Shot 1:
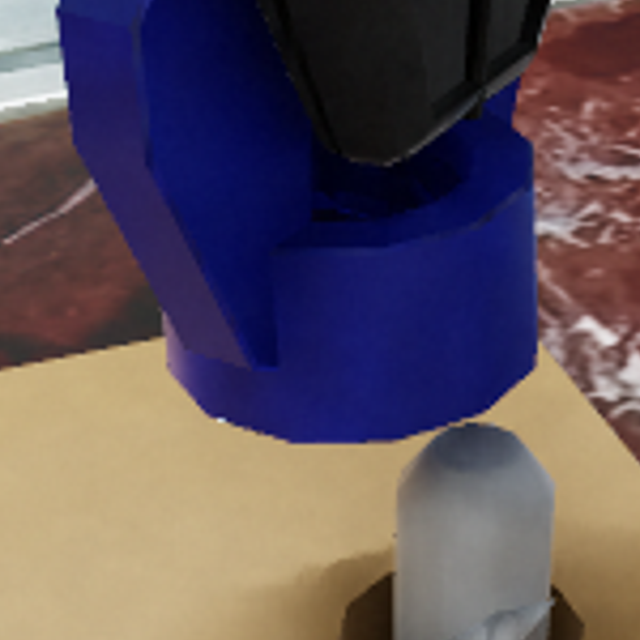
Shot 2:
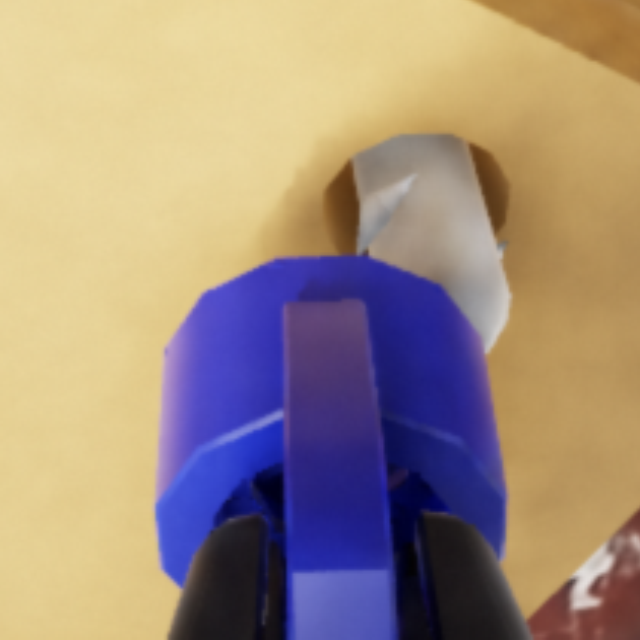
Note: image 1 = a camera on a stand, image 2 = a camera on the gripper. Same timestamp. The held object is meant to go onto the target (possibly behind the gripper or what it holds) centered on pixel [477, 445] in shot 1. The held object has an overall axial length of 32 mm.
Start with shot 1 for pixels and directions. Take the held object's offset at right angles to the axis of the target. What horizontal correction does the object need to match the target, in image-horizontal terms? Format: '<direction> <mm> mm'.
right 7 mm

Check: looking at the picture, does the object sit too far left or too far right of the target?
Too far left

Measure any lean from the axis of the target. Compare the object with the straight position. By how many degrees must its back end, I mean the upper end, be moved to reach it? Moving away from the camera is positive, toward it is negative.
-3°

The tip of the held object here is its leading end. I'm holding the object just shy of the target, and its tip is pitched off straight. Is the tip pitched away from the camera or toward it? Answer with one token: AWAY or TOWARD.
TOWARD

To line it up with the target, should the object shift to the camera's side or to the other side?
the camera's side

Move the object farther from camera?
No

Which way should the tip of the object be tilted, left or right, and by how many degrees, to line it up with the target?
Left, 3 degrees

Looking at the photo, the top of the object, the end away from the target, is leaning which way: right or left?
left

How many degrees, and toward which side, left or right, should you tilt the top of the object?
3 degrees, right
